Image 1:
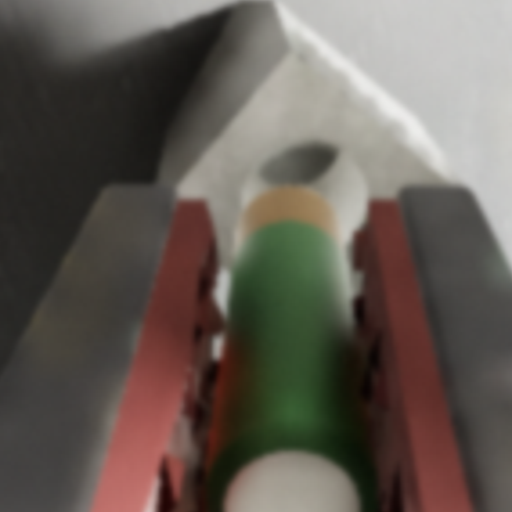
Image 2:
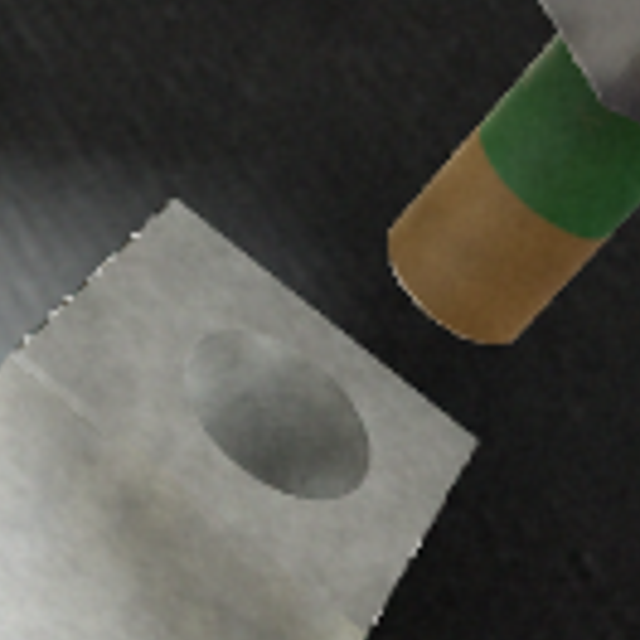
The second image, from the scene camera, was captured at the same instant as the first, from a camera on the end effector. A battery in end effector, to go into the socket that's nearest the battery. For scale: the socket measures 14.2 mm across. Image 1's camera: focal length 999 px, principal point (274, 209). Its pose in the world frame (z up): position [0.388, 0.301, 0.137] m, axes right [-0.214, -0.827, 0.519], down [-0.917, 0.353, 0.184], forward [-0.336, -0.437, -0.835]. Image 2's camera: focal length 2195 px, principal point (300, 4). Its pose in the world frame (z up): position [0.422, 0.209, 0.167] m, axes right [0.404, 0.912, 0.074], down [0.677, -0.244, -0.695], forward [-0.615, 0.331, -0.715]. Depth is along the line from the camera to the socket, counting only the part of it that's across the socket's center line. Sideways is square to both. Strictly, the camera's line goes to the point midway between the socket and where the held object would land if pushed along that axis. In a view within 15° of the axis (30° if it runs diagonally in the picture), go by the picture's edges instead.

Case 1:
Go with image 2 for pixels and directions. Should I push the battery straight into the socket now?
Not yet. Swing the battery's rear end 2° left and 2° closer to the camera, pivoting on its leading end. Shift the battery 3.4 mm left. Then push it straight in.
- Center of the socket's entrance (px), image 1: (305, 200)
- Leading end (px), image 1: (289, 229)
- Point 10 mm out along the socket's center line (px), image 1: (312, 232)
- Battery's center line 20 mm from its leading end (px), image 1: (290, 319)
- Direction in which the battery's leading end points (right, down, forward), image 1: [0.01, -0.34, 0.94]
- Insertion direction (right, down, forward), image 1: [-0.05, -0.33, 0.94]
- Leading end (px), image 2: (440, 296)
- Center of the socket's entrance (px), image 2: (278, 412)
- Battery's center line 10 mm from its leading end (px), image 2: (536, 189)
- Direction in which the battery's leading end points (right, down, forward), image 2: [-0.56, 0.71, 0.43]
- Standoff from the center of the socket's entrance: 14.6 mm
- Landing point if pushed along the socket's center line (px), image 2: (319, 443)
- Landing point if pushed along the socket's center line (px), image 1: (281, 183)
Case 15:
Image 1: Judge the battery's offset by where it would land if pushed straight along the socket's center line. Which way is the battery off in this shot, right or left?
It's off to the left.
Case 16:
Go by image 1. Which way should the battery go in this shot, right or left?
It should go right.
